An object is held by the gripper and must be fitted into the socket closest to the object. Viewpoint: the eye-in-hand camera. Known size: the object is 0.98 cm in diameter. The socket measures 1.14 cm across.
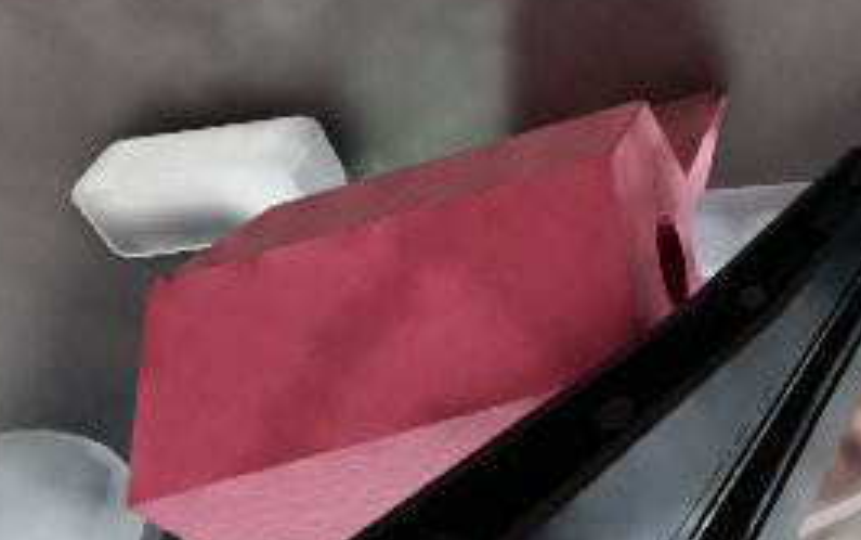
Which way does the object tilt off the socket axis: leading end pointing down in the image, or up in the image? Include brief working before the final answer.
Leading end at (697, 233)
10 mm back along its center line: (777, 226)
If it were straight, that would be at (774, 211)
The difference has a component of 15.2 px down in the image
At about 8.53 px/mm, that's 15.2 / 8.53 = 1.8 mm
Its tail end leans asin(1.8 / 10) = 10° that way, so its leading end points up in the image
Answer: Up
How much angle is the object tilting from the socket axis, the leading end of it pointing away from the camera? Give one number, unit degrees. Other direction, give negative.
-4
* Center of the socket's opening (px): (672, 261)
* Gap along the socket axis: 2.8 mm
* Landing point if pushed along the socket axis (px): (675, 239)
